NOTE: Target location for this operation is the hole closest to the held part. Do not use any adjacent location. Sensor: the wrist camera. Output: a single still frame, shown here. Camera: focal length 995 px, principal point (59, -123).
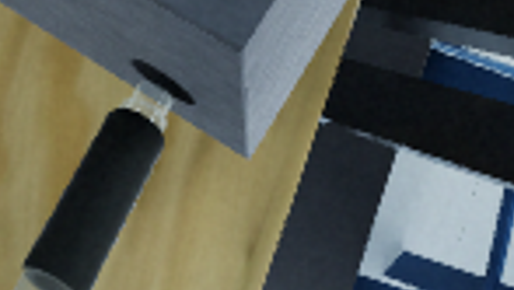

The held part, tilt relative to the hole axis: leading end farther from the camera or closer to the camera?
Farther

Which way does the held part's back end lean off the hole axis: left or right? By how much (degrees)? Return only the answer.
Right, 5°
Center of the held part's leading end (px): (155, 93)
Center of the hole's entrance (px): (162, 81)
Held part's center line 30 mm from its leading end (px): (73, 246)
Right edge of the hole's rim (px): (194, 104)
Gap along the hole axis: 1.3 mm
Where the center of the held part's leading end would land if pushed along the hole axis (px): (159, 87)
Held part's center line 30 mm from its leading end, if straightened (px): (54, 246)
